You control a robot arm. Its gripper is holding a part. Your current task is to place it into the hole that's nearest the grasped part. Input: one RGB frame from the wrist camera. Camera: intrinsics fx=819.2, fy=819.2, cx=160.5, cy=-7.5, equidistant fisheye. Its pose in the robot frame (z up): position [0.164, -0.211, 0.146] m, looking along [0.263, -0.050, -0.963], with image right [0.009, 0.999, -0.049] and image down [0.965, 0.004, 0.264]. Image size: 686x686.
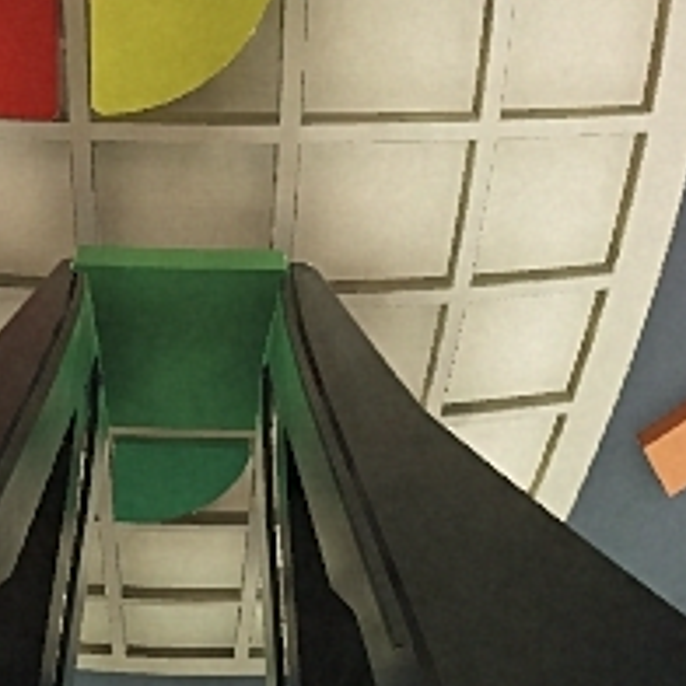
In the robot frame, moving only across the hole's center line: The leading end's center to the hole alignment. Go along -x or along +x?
-x
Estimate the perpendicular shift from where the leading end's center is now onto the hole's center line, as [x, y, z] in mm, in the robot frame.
[-2.4, 0.2, 0.0]
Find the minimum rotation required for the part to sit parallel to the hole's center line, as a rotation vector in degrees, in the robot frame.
[1, 4, 0]
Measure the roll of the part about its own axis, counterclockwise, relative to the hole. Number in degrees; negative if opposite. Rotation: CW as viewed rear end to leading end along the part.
-1
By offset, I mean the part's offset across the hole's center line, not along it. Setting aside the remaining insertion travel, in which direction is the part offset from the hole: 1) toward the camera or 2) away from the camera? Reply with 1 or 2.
2
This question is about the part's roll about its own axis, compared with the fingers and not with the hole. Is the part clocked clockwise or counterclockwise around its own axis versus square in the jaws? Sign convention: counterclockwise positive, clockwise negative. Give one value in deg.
-1
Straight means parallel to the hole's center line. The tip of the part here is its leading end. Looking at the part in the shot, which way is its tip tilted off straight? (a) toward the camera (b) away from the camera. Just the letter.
b
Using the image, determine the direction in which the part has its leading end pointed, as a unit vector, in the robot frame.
[0.07, -0.01, -1.00]
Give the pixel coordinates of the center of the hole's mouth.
(184, 223)
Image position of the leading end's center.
(178, 332)
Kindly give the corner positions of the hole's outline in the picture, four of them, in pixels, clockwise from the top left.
(91, 141), (278, 143), (269, 294), (99, 291)
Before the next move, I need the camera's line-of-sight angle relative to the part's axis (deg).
35
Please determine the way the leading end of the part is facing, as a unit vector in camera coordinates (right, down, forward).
[0.04, -0.20, 0.98]
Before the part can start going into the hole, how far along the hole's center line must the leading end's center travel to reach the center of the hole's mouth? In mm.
23.0 mm
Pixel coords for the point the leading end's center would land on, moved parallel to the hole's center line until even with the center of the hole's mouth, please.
(183, 236)
